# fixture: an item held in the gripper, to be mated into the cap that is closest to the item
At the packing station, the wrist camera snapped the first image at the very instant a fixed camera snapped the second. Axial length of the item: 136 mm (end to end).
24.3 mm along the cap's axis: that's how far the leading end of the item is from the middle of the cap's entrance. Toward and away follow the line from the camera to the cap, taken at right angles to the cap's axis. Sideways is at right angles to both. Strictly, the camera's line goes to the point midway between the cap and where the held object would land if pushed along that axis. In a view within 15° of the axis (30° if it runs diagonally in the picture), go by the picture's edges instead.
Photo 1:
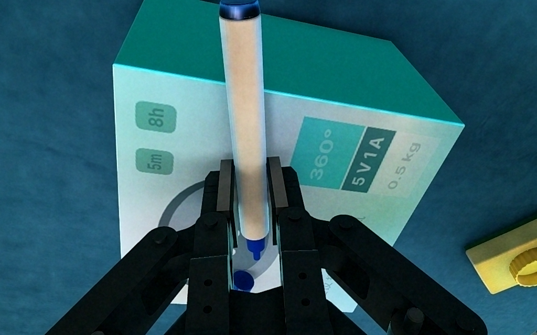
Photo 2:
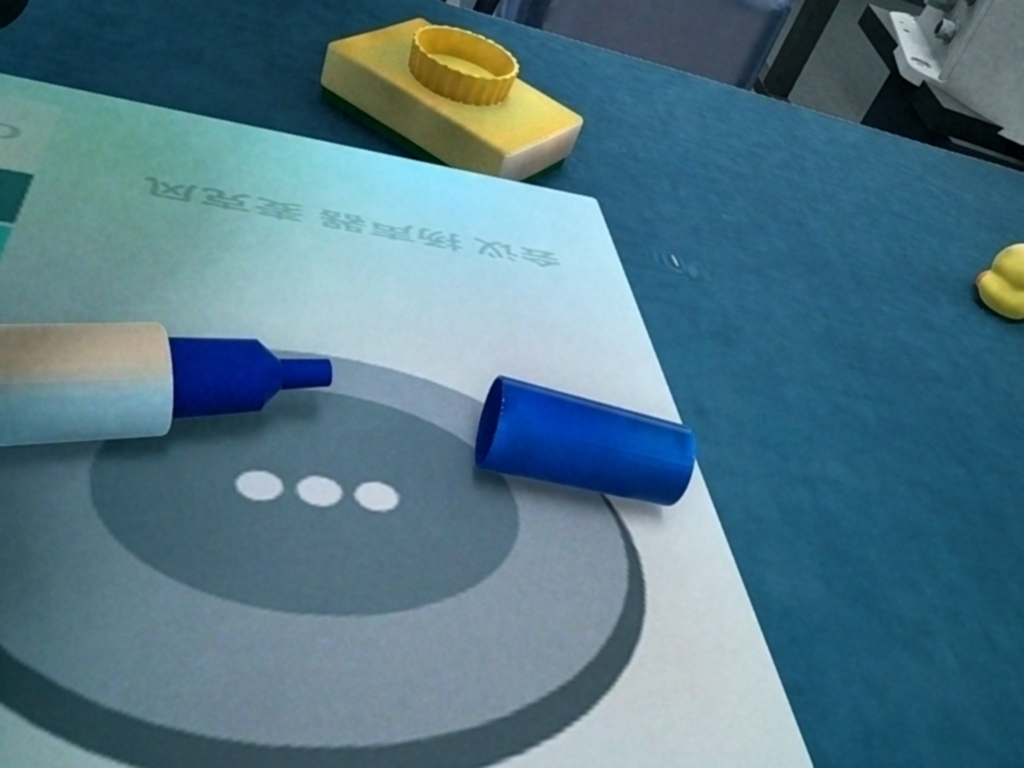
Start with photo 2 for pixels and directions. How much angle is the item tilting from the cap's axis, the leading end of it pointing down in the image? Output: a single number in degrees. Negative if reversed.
-15
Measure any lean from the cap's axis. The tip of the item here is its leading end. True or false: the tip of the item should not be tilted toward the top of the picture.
True
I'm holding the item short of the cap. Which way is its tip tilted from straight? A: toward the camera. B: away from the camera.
B
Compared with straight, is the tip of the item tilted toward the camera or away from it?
The tip is tilted 16° away from the camera.
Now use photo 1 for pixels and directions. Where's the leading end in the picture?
[256, 257]
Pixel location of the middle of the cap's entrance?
[243, 280]
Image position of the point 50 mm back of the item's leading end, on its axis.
[252, 189]
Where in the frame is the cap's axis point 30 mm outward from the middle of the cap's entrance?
[260, 248]
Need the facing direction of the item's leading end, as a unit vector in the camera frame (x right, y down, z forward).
[0.03, 0.80, 0.60]
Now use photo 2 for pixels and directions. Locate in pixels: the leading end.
[328, 372]
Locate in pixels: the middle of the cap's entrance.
[488, 421]
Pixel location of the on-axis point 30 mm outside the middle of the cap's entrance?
[285, 373]
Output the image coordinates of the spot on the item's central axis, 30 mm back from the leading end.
[98, 381]
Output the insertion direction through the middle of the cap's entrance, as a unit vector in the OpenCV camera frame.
[0.95, 0.23, 0.21]
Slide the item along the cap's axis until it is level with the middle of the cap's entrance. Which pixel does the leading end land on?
[492, 411]
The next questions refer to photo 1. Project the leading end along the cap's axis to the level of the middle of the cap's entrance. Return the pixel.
[243, 283]
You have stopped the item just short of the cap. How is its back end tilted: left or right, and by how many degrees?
Left, 20°
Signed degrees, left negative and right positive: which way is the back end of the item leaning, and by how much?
-20°
